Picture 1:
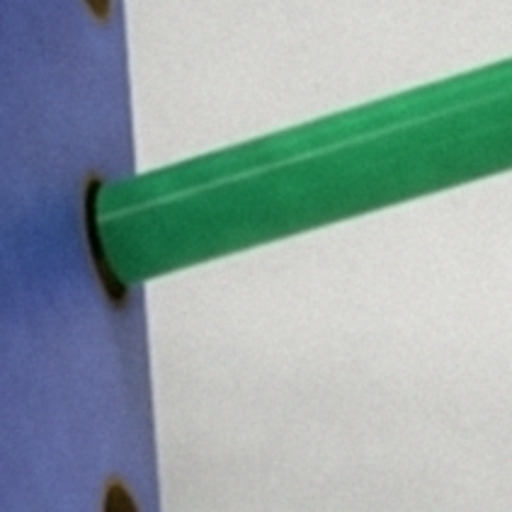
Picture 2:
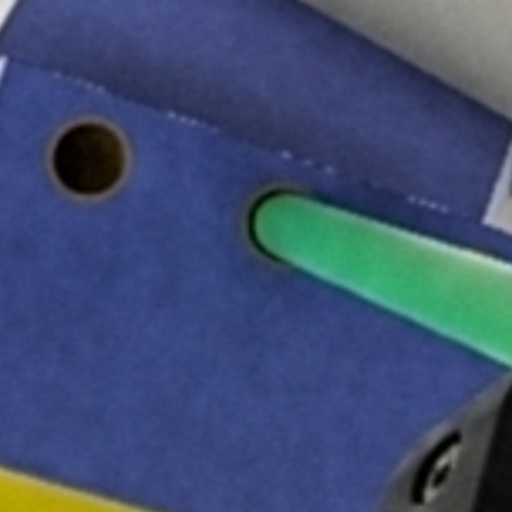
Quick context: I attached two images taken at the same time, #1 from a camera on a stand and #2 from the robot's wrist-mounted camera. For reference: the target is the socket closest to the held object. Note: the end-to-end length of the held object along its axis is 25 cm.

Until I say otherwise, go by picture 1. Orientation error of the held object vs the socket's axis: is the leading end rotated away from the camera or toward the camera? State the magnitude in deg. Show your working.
Leading end at (118, 235)
30 mm back along its center line: (469, 131)
If it were straight, that would be at (479, 149)
The difference has a component of 4.0 px toward the camera
At about 1.86 px/mm, that's 4.0 / 1.86 = 2.2 mm
Its tail end leans asin(2.2 / 30) = 4° that way, so its leading end points away from the camera
=> away, 4 degrees
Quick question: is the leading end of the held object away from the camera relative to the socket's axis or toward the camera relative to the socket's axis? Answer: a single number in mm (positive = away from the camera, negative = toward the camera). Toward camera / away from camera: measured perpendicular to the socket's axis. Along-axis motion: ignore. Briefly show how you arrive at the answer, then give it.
Picture 1: leading end at (118, 235), socket at (106, 240)
Picture 2: leading end at (287, 226), socket at (286, 226)
Let g be the gap along the axis, d the offset away from picture 1's camera, and s the offset downward in picture 1
s ≈ -0.2 mm
In picture 1 it looks 1.0 mm out along the axis: 0.96 g + 0.29 d = 1.0
In picture 2 it looks 0.0 mm across the axis (down is positive): -0.96 d - 0.26 s = 0.0
Solving: g = 1.0 mm, d = 0.1 mm
=> +0.1
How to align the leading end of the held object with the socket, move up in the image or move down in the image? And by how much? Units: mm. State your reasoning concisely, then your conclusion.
Leading end at (118, 235), socket at (106, 240)
Gap along the axis ≈ 1.1 mm
Pushed straight in, it lands at (106, 238)
Its miss has a component of 1.9 px up in the image
Scale that way ≈ 12.49 px/mm
Offset = 1.9 / 12.49 = 0.2 mm
=> down, 0.2 mm
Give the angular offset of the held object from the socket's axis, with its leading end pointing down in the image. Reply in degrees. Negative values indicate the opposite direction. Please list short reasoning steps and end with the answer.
Leading end at (118, 235)
30 mm back along its center line: (469, 131)
If it were straight, that would be at (479, 149)
The difference has a component of 19.0 px up in the image
At about 12.99 px/mm, that's 19.0 / 12.99 = 1.5 mm
Its tail end leans asin(1.5 / 30) = 3° that way, so its leading end points down in the image
=> +3
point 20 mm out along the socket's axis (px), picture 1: (343, 183)
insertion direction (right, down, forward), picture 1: [-0.96, 0.21, 0.21]
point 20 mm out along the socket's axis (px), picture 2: (329, 227)
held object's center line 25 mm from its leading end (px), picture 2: (335, 245)
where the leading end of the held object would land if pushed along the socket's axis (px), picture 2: (285, 226)
